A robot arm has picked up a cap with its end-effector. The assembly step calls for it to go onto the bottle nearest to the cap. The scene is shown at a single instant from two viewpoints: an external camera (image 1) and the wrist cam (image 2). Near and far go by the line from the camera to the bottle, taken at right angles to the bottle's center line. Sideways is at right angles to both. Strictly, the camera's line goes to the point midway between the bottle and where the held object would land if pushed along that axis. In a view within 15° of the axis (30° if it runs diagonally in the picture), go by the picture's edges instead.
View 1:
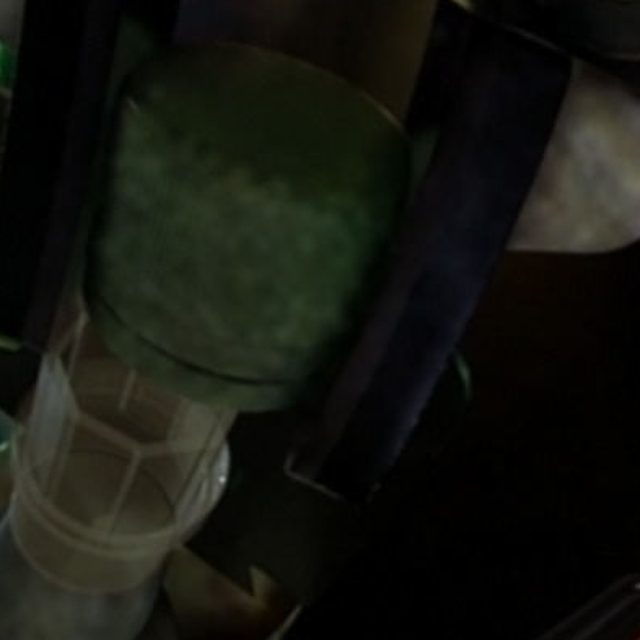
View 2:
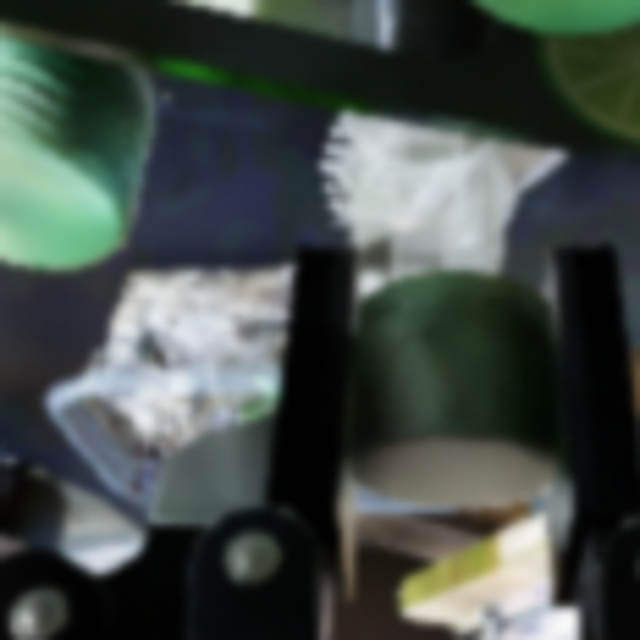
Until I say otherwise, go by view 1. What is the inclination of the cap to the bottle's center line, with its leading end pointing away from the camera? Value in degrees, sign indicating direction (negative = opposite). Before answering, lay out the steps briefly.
If it were straight, the cap would be seen about 52° from end-on
It's seen about 52° from end-on
Its back end leans 52 - 52 = 0°
=> 0
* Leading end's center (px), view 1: [214, 305]
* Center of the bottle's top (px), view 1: [147, 373]
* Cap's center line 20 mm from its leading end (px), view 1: [275, 107]
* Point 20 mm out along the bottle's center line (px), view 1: [198, 202]
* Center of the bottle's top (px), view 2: [424, 267]
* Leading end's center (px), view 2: [453, 323]
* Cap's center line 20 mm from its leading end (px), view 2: [452, 475]
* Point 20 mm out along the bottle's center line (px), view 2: [421, 406]
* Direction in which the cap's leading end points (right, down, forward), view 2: [0.05, -0.89, 0.46]
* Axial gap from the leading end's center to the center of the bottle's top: 9.4 mm
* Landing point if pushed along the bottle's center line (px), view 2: [454, 259]
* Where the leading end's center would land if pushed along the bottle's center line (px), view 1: [187, 377]
